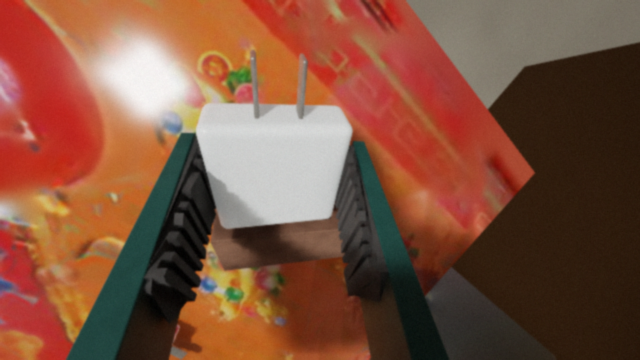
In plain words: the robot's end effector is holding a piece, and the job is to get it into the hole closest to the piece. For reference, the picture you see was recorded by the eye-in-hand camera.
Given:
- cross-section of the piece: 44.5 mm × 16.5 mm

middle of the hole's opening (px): (284, 207)
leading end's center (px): (278, 211)
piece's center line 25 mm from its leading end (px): (278, 166)
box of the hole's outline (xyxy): [233, 190, 333, 227]
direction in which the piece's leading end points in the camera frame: [-0.12, 0.73, 0.67]
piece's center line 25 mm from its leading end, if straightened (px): (277, 170)
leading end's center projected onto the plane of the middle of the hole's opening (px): (278, 222)

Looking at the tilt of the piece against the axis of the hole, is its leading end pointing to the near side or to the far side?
near side

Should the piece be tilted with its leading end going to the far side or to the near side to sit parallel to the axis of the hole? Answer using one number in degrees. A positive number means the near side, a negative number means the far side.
-5

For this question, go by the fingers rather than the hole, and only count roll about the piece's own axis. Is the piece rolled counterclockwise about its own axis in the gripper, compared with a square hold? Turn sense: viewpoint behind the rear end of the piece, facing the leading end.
yes

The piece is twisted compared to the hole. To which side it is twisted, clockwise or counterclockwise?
Counterclockwise

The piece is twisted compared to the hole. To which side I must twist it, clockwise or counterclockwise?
Clockwise

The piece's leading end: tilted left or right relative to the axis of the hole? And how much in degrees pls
left, 1°

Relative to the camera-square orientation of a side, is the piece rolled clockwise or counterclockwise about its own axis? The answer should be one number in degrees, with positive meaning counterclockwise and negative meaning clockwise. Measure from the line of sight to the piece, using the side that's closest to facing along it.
5

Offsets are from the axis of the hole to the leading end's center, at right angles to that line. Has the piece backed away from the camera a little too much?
No
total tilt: 5°
